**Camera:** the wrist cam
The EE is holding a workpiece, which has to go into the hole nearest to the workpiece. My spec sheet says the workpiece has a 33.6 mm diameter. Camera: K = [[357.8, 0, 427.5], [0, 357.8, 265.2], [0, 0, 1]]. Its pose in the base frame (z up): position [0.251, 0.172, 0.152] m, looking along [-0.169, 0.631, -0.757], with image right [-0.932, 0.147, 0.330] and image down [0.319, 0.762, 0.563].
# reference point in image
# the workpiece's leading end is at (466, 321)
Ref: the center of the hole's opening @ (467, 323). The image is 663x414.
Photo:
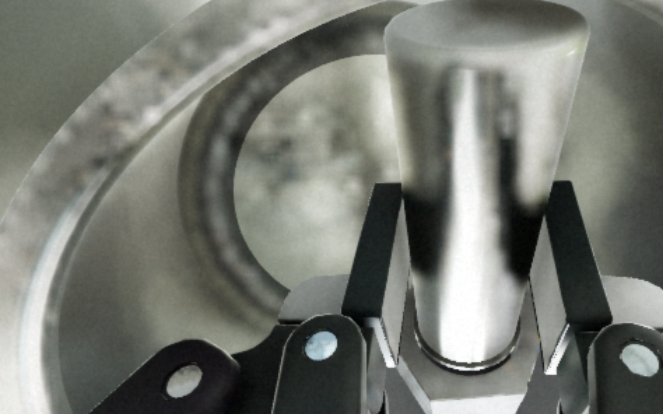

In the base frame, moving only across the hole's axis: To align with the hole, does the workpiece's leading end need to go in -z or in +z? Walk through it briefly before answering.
Move right ≈ 0.3 mm, along [-0.88, 0.12, 0.46]
Move away from the camera ≈ 1.5 mm, along [-0.47, -0.23, -0.85]
z: 0.3 × 0.46 + 1.5 × -0.85 = -1.1 mm
So: -z

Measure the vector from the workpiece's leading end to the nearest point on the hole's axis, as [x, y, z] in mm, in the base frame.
[-1.0, -0.3, -1.2]

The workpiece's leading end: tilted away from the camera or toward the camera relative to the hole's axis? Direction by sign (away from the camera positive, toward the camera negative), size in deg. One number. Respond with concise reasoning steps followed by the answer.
Leading end at (466, 321)
50 mm back along its center line: (473, 192)
If it were straight, that would be at (474, 209)
The difference has a component of 18.1 px away from the camera
At about 3.33 px/mm, that's 18.1 / 3.33 = 5.4 mm
Its back end leans asin(5.4 / 50) = 6° that way, so its leading end points toward the camera
So: -6

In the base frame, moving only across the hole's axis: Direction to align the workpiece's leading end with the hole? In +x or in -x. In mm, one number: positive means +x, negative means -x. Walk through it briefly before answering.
Move right ≈ 0.3 mm, along [-0.88, 0.12, 0.46]
Move away from the camera ≈ 1.5 mm, along [-0.47, -0.23, -0.85]
x: 0.3 × -0.88 + 1.5 × -0.47 = -1.0 mm
So: -1.0

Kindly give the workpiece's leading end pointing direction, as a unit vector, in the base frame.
[0.05, 0.98, -0.17]

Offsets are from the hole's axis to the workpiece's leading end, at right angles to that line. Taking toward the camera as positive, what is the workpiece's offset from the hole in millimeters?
1.5 mm

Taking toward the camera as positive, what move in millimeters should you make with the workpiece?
-1.5 mm
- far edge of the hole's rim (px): (470, 279)
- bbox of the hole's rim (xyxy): [414, 279, 521, 375]
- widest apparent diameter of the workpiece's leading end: 106 px
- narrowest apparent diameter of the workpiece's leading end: 89 px
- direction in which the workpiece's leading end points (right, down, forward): [0.05, 0.67, 0.74]
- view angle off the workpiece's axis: 33 degrees
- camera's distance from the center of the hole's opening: 12.1 cm
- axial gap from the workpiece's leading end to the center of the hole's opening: 4.2 mm
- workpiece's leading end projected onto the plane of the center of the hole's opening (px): (465, 327)
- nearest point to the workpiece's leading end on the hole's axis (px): (467, 317)
